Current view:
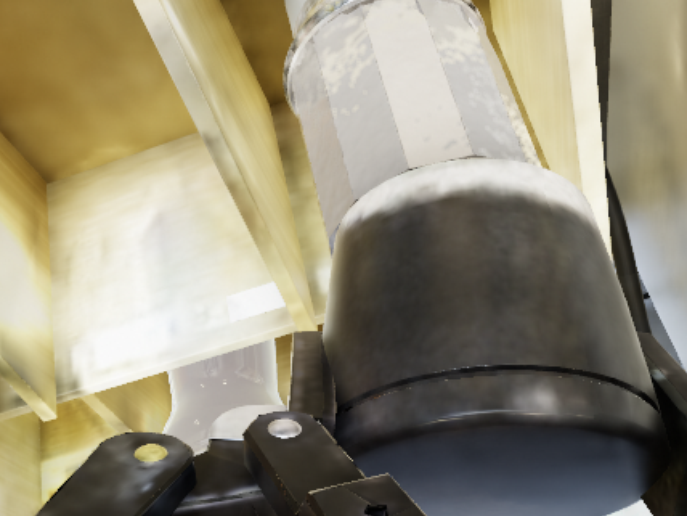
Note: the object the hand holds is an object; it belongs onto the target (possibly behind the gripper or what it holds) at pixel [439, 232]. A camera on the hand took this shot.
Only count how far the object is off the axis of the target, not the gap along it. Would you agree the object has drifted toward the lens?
Yes

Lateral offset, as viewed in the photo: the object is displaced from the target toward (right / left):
Right

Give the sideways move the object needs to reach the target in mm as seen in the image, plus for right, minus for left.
-4 mm

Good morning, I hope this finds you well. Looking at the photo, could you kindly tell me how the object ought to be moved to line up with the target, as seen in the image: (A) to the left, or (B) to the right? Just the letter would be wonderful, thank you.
A

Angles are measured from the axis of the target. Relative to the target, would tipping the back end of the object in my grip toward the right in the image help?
Yes

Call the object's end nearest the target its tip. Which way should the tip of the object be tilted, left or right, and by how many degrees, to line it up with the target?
Left, 11 degrees
